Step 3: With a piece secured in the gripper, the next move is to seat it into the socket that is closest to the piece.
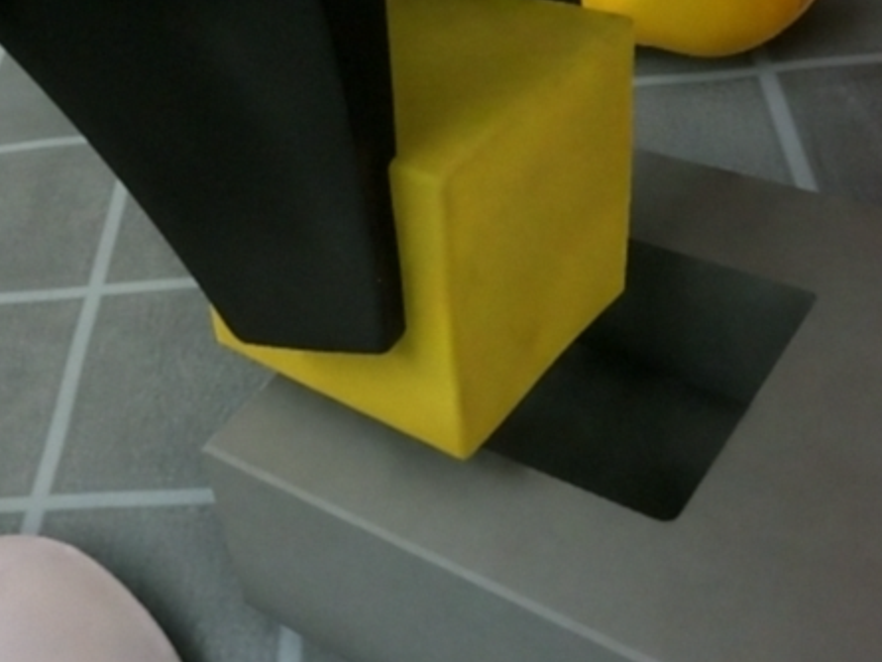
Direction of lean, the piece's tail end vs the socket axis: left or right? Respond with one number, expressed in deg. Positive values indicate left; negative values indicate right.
-2.4
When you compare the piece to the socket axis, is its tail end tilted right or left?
Right
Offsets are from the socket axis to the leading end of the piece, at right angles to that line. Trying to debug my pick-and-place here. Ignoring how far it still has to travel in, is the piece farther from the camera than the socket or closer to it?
Farther
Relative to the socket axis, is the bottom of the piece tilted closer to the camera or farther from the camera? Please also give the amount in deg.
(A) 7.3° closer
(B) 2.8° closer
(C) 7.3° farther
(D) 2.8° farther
B
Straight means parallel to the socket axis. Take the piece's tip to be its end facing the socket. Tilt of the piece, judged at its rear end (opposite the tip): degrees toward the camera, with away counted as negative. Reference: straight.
-2.8°
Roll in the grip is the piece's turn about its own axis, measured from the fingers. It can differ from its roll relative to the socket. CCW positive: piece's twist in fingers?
-6.0°
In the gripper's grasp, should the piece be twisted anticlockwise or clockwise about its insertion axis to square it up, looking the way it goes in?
Anticlockwise
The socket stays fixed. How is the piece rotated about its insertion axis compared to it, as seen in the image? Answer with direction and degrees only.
clockwise 2.8 degrees
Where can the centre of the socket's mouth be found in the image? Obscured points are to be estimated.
(582, 342)
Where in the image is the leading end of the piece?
(421, 318)
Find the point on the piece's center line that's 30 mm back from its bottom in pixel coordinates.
(407, 94)
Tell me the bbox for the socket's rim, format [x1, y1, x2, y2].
[342, 204, 828, 526]
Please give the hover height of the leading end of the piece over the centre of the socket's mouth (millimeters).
4.3 mm
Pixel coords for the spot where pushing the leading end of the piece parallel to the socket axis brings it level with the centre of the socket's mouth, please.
(424, 345)
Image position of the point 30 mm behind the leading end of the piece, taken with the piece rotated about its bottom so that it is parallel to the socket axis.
(395, 102)
